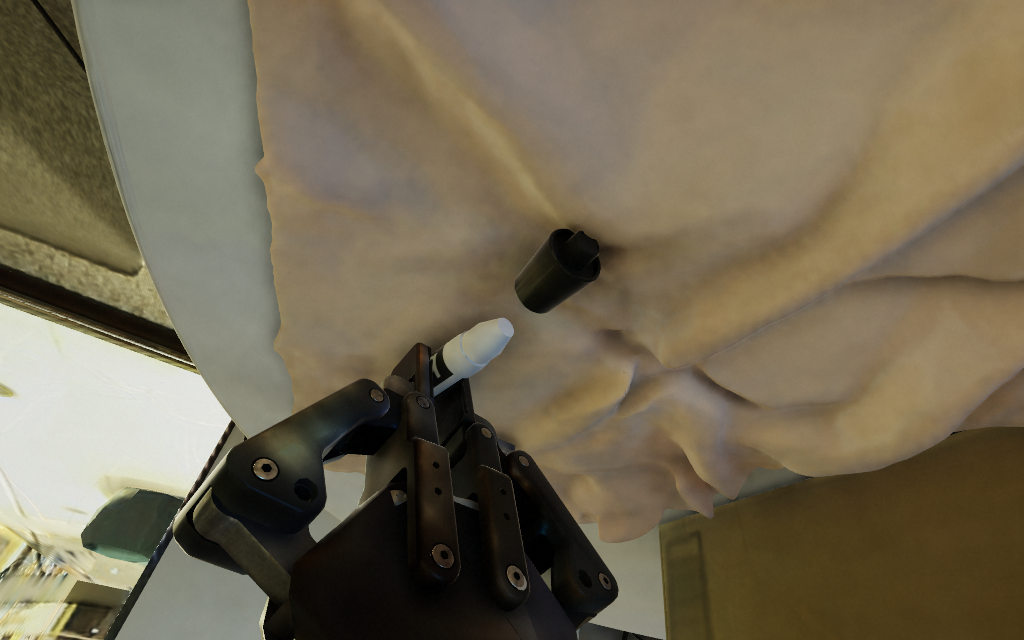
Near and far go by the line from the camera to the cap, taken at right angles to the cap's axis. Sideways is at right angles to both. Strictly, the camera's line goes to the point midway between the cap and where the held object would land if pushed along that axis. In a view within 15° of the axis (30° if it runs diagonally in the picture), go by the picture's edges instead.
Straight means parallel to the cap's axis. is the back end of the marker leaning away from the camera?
no

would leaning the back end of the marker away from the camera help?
yes

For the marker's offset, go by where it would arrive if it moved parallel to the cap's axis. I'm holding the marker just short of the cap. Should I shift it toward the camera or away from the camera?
I should shift it toward the camera.

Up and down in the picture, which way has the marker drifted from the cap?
Down

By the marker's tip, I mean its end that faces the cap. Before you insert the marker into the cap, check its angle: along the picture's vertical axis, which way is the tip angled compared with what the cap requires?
Down
